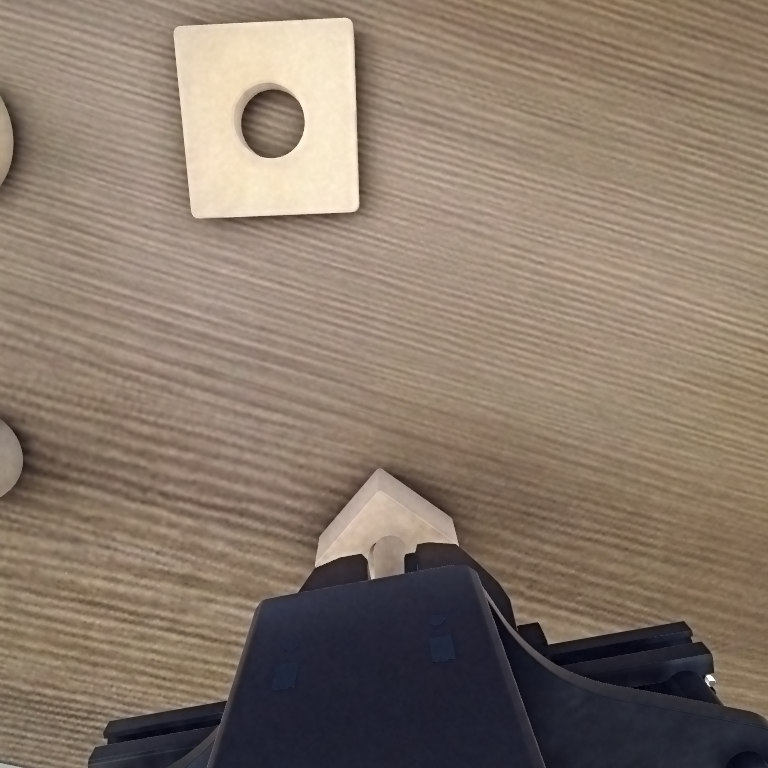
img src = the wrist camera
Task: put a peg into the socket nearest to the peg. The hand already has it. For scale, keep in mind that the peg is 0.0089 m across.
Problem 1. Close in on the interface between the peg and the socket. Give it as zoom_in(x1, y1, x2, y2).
zoom_in(350, 450, 480, 580)
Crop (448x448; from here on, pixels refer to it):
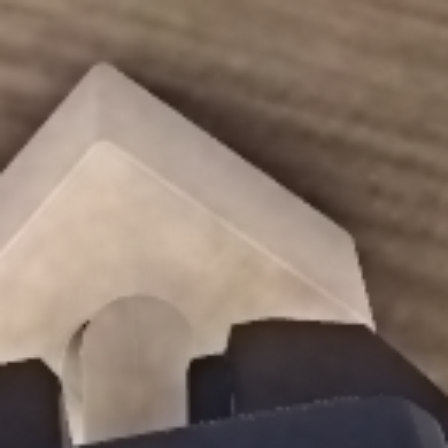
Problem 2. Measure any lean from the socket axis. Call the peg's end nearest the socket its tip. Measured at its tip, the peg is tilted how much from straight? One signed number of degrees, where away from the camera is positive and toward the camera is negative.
+3°
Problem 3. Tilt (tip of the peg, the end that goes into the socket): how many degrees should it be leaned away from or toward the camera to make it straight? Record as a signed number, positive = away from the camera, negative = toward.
-3°
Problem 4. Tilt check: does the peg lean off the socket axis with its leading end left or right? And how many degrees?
left, 1°
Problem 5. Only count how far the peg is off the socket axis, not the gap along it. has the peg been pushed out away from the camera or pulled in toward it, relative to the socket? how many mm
pulled in toward the camera, 7.1 mm
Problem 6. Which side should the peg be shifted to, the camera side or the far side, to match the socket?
The far side, 7.1 mm.
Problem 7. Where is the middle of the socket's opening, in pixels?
x=121, y=368
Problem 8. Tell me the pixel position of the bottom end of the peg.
x=138, y=344
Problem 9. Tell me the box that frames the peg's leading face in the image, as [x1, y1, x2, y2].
[81, 291, 195, 397]
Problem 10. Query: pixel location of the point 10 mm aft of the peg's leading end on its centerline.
x=143, y=405
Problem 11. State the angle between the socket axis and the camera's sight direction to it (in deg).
29°
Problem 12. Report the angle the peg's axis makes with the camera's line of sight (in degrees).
26°
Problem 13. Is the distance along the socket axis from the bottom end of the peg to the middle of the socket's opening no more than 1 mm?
no
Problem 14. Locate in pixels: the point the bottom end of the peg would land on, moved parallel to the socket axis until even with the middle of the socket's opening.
x=135, y=289
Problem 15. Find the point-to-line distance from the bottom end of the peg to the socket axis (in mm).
7.2 mm
